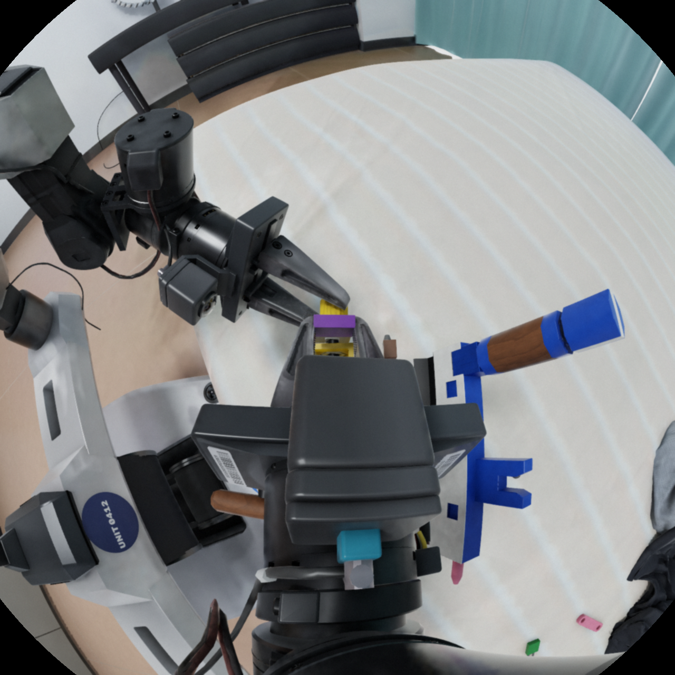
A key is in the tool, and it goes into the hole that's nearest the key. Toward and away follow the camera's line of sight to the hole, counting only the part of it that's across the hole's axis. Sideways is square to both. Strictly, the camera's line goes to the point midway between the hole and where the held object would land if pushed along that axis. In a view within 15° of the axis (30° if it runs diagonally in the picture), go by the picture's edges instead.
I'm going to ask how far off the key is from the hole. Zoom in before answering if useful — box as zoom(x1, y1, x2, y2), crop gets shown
zoom(270, 300, 370, 400)
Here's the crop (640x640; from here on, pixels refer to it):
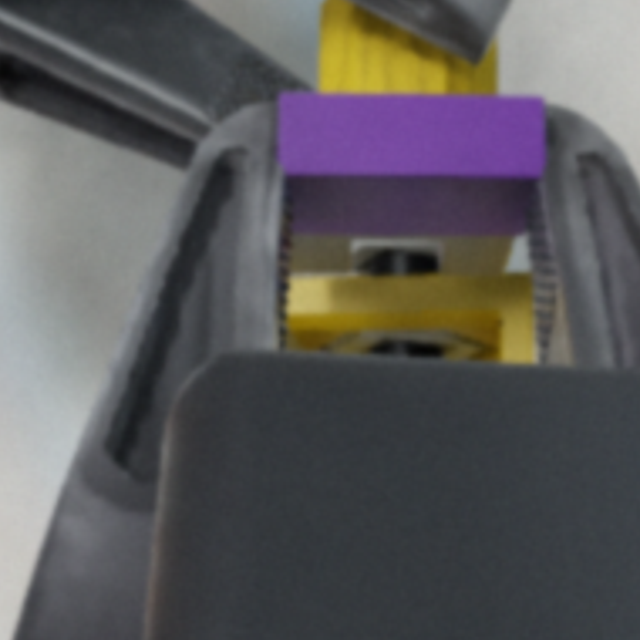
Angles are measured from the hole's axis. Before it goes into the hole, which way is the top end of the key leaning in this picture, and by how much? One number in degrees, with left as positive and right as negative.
-8.6°
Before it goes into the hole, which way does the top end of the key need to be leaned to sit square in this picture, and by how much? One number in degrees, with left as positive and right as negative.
8.6°
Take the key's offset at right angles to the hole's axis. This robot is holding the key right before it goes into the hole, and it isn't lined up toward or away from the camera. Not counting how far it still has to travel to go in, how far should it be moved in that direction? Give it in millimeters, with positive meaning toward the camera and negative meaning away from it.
+5.6 mm
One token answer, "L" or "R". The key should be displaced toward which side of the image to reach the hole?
L
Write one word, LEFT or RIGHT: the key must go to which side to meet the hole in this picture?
LEFT
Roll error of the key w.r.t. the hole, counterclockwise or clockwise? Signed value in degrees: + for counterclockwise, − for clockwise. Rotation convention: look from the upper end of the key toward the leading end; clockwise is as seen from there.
0.7
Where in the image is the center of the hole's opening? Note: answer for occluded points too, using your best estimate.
(392, 340)
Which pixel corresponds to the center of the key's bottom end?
(392, 266)
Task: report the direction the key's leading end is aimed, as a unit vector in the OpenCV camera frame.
[-0.06, 0.29, 0.95]
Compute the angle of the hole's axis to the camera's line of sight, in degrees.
15.6 deg
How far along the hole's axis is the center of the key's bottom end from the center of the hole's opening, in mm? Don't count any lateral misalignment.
7.4 mm
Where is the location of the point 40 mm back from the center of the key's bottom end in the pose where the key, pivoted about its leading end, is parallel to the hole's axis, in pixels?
(337, 144)
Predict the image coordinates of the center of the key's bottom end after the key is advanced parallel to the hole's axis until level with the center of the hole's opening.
(401, 284)
